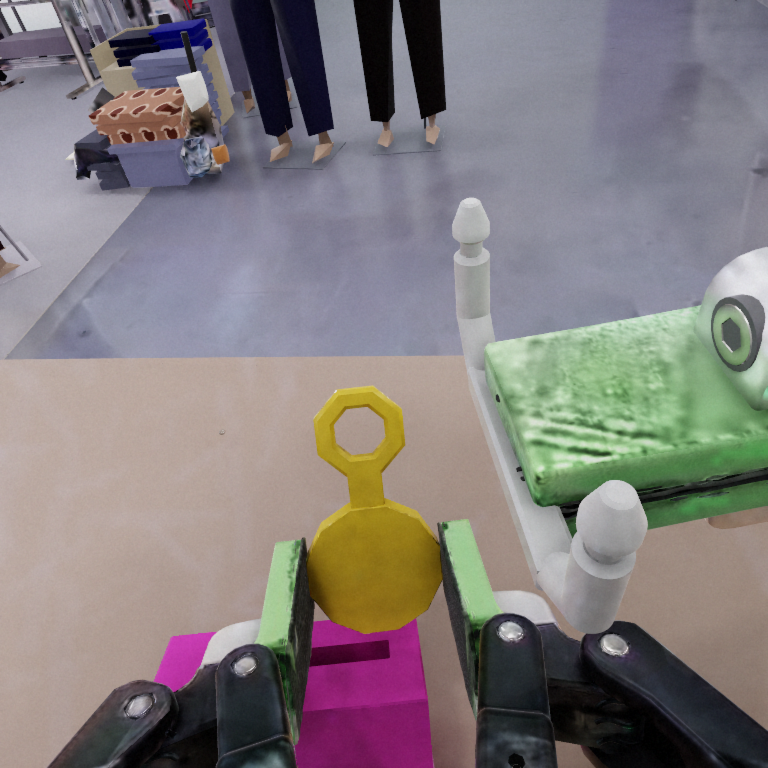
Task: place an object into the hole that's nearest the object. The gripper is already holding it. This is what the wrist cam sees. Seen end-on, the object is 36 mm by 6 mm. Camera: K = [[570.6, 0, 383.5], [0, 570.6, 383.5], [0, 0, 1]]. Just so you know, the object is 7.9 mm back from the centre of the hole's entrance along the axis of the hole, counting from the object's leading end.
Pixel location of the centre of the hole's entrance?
[324, 655]
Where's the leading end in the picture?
[381, 626]
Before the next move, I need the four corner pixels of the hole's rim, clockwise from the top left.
[261, 653], [388, 639], [390, 658], [257, 672]
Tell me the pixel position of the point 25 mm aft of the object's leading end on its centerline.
[371, 542]
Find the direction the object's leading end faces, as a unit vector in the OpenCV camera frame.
[0.10, 0.98, 0.17]
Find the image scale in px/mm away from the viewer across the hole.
2.8
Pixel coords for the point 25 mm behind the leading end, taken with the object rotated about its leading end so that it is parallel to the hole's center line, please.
[373, 550]
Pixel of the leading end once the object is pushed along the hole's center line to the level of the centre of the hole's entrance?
[383, 648]
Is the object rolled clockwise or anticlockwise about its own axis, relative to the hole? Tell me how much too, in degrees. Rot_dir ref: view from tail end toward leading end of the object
2 deg anticlockwise
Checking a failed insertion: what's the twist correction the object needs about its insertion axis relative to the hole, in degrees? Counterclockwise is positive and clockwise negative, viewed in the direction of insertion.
-2°
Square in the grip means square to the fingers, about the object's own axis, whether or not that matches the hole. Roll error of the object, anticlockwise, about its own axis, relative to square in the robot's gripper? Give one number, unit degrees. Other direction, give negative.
1
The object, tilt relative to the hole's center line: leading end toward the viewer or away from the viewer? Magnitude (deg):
10 deg toward
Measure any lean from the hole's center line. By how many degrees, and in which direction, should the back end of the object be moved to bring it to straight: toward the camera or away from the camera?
10°, toward the camera
